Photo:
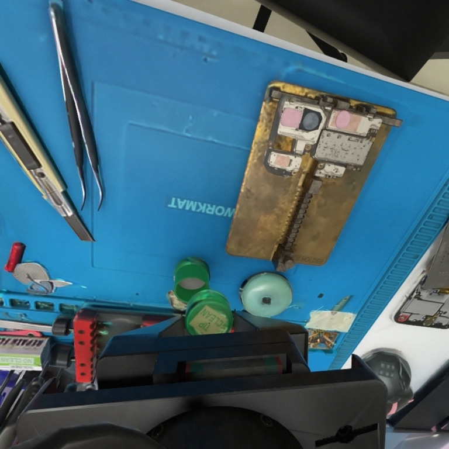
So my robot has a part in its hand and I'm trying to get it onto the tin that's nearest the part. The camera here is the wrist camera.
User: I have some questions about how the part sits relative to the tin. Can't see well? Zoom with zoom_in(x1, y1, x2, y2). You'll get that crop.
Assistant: zoom_in(130, 240, 260, 370)
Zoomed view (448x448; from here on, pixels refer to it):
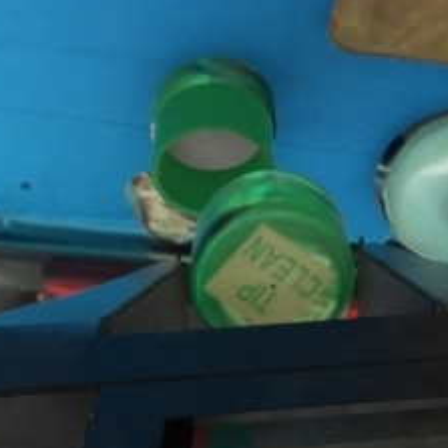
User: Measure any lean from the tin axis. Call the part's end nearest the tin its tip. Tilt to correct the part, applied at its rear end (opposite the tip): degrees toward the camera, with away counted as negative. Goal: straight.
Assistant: -22°
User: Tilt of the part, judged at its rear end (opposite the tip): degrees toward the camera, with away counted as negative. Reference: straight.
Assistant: 22°
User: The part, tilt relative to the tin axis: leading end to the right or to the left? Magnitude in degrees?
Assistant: right, 1°
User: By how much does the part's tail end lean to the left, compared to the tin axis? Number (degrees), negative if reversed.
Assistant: +1
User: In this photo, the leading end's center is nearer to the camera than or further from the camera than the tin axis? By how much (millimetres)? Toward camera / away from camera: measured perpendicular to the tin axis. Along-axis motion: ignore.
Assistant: nearer, 0.6 mm
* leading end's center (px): [270, 243]
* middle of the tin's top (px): [213, 172]
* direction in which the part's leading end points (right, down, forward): [-0.08, -0.13, 0.99]
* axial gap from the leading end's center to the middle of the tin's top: 20.9 mm
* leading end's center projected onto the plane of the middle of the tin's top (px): [266, 168]
